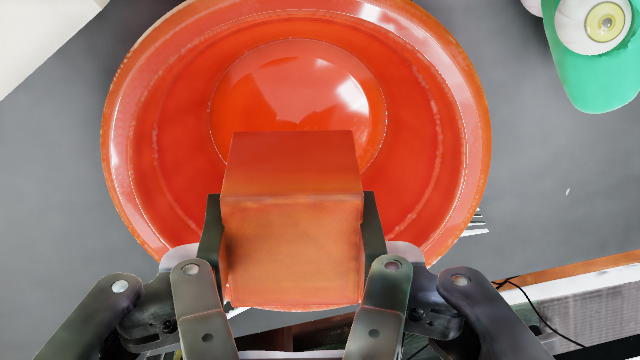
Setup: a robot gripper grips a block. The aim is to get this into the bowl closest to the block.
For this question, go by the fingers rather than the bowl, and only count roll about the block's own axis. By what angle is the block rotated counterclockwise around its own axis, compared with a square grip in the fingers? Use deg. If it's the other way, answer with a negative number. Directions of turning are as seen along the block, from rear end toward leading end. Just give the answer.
0.6
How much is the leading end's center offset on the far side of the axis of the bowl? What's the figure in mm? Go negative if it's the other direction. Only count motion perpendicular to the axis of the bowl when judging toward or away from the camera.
-13.3
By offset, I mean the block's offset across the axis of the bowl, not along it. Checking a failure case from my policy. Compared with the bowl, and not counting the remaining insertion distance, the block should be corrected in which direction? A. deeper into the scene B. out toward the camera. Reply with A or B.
A
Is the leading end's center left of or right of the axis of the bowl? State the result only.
left
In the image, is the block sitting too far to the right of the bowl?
No
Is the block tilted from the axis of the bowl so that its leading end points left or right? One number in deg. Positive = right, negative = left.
0.5
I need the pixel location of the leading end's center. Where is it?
(294, 182)
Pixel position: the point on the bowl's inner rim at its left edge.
(132, 176)
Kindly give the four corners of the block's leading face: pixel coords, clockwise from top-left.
(232, 130), (352, 128), (349, 228), (241, 230)
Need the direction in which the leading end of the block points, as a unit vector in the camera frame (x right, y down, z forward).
[-0.03, -0.53, 0.85]
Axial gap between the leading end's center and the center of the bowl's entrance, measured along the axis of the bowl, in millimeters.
26.9 mm
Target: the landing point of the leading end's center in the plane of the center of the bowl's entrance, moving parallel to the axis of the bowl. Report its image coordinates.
(294, 148)
